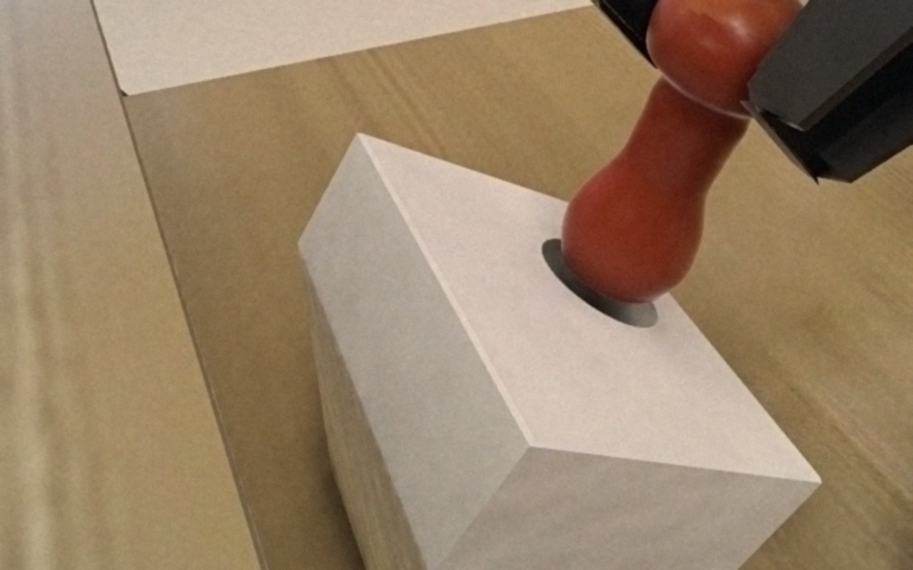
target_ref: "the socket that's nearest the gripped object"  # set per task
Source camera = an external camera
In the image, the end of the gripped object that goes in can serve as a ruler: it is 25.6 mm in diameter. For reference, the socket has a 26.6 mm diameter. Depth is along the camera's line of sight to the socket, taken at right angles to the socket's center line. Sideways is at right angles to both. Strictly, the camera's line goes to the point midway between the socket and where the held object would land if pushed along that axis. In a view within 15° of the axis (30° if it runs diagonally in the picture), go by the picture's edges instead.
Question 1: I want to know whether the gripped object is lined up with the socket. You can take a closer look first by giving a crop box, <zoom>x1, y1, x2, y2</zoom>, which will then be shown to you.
<zoom>343, 0, 913, 570</zoom>
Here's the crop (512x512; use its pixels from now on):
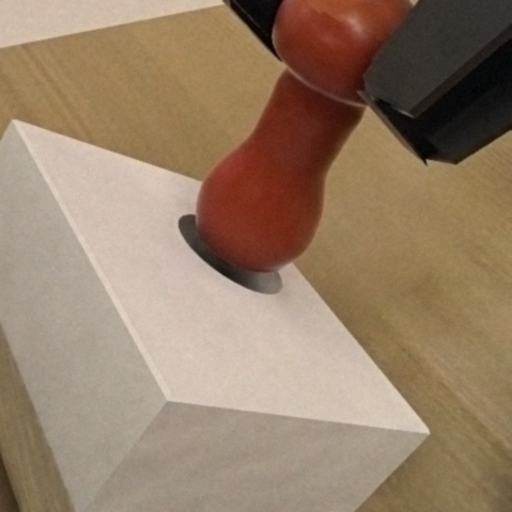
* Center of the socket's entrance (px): [230, 253]
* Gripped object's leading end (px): [242, 238]
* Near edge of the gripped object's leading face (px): [225, 263]
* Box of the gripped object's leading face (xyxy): [193, 204, 290, 275]
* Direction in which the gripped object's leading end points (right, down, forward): [-0.30, 0.72, 0.62]
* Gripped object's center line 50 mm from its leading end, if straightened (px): [391, 33]
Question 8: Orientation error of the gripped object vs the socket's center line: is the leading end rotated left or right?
Right
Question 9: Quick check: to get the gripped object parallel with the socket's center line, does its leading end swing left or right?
Left
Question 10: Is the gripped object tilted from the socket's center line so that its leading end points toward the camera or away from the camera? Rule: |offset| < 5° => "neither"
Away
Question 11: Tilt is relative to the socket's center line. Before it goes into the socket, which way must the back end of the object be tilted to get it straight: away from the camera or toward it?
The back end must be tilted 15° away from the camera.
